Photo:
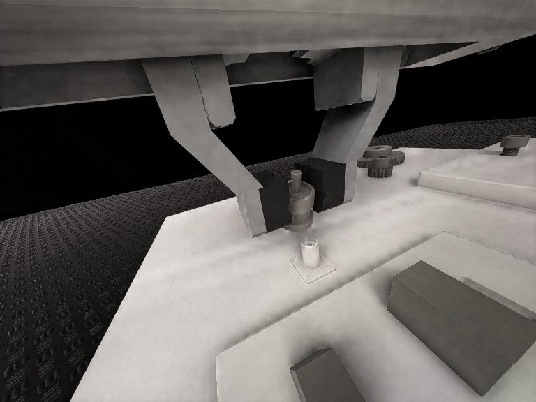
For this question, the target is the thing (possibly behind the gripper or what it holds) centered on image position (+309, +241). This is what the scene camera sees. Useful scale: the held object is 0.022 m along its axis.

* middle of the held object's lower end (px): [295, 219]
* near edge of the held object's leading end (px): [295, 232]
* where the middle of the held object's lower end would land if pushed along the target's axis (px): [299, 250]
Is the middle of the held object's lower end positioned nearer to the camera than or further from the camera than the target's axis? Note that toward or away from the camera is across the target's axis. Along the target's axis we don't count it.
nearer
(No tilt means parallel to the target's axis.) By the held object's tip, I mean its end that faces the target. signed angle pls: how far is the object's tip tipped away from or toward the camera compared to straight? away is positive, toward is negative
+12°
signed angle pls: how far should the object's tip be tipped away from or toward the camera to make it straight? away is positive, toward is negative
-12°
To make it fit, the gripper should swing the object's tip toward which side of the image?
Right
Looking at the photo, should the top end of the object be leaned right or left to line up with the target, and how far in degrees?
Left, 7°
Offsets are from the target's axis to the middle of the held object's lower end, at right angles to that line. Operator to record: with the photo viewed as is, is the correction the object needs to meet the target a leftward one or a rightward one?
Rightward
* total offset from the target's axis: 8.2 mm
